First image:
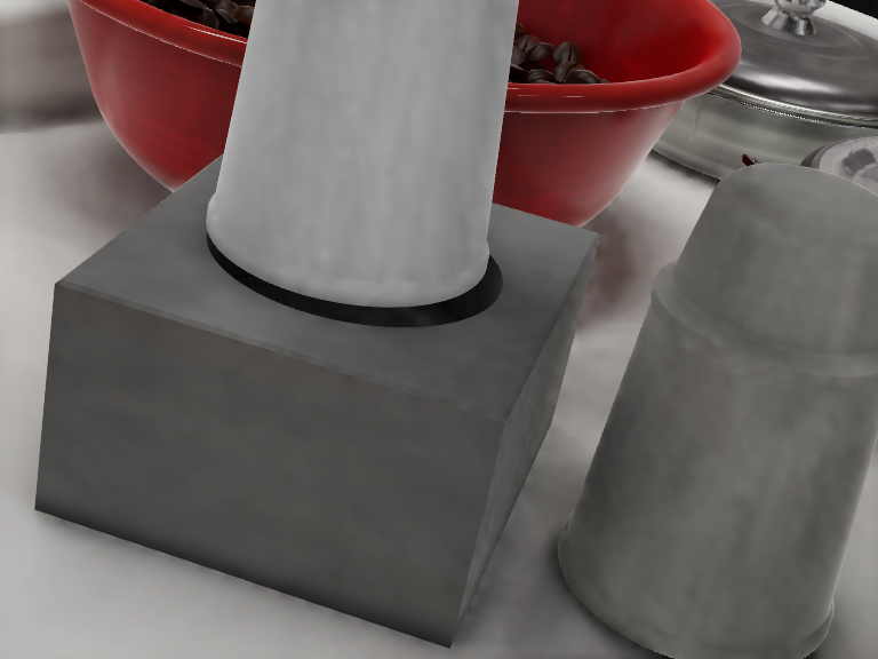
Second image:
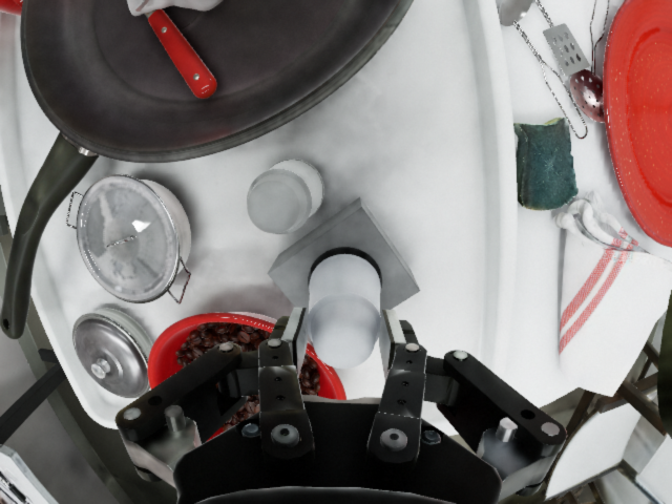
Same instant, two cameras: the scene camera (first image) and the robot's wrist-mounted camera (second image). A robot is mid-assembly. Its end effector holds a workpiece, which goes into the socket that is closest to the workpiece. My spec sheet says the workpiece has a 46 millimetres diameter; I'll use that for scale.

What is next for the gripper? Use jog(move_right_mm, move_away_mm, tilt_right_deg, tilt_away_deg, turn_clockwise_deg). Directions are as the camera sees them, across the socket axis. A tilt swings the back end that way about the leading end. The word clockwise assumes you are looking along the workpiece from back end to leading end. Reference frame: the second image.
jog(0.0, -2.9, 0, 0, 0)
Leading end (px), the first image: (347, 241)
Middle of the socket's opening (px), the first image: (356, 254)
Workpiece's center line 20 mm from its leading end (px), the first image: (367, 127)
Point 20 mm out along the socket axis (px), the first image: (377, 139)
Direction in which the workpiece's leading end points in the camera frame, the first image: [-0.18, 0.87, 0.45]
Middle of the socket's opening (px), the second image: (345, 282)
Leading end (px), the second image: (344, 287)
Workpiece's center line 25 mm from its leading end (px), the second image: (344, 304)
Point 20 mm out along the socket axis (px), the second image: (344, 295)
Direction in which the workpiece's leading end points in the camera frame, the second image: [0.03, -0.31, 0.95]
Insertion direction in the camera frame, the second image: [0.04, -0.31, 0.95]
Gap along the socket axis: 0.9 mm
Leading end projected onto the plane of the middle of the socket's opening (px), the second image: (344, 286)
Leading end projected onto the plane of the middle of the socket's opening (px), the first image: (346, 246)
